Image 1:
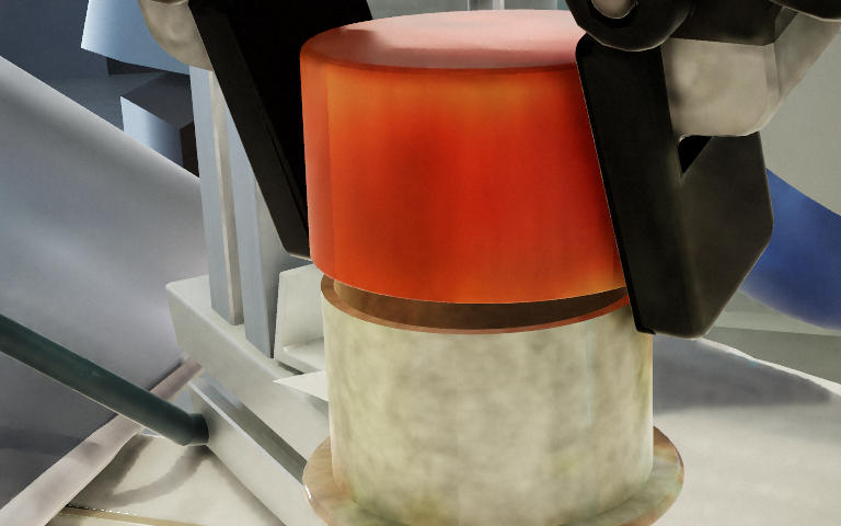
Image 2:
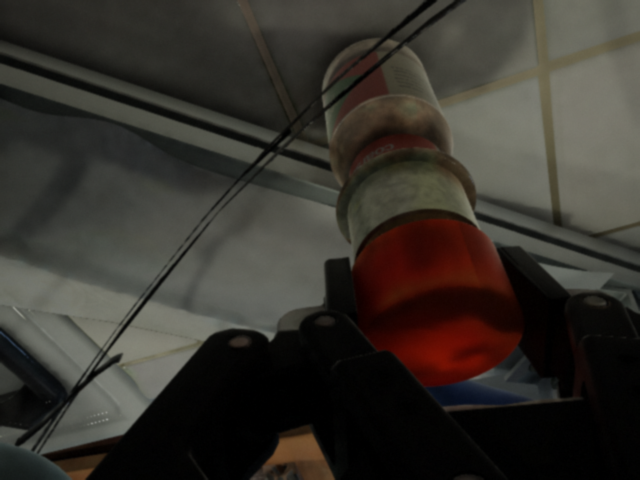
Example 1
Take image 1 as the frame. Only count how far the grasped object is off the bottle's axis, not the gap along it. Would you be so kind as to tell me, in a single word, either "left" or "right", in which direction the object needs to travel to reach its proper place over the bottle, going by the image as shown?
left

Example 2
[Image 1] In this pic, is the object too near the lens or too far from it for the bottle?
Too far

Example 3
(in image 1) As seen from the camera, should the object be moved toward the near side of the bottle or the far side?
near

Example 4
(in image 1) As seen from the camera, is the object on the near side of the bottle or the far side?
far

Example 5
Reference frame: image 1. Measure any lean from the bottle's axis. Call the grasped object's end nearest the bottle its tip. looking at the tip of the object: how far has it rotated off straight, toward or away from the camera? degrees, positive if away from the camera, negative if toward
-2.0°
